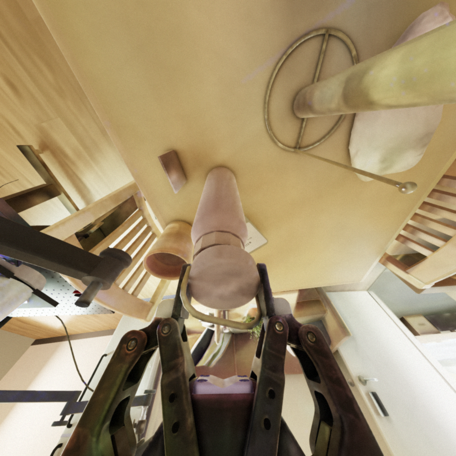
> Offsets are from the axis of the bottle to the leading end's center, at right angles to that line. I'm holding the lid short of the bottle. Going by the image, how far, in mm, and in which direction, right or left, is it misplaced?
5 mm, right
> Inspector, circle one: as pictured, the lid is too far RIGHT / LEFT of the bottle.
Right
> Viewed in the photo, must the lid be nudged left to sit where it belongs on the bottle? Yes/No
Yes
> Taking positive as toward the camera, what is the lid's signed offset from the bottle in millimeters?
+3 mm
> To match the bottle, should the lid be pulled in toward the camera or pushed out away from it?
Pushed out
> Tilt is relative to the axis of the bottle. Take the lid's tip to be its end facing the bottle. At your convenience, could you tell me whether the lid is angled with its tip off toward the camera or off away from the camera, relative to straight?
Away
